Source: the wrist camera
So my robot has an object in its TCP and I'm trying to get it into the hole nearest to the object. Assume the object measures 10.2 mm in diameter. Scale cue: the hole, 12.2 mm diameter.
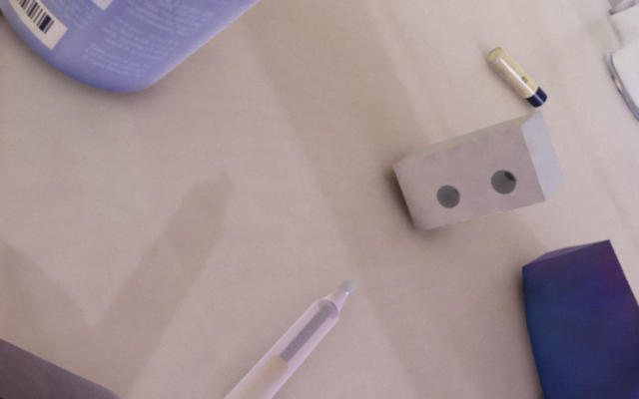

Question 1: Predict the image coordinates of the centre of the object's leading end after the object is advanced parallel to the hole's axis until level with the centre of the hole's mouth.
(456, 193)
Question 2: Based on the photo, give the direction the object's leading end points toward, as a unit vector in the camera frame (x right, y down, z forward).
[0.53, -0.46, 0.71]
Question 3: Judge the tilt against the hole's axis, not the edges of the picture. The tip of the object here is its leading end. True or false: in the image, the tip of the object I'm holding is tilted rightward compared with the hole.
True
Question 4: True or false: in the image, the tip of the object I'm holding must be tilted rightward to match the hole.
False
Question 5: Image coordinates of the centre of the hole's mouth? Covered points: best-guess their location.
(448, 196)
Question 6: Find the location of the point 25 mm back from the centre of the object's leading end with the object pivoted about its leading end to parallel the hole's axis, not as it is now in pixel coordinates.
(314, 315)
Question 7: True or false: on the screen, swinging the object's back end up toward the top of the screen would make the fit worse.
False
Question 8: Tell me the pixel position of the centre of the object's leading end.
(349, 285)
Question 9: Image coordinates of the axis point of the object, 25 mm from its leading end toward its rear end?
(311, 327)
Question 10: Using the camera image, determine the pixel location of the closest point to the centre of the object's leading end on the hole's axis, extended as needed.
(338, 288)
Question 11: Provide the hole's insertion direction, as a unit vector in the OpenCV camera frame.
[0.50, -0.29, 0.82]
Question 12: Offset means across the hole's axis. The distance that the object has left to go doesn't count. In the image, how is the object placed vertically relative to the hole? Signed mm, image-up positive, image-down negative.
+2 mm
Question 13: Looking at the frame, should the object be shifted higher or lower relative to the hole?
Lower
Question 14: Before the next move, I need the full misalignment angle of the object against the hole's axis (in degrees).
12
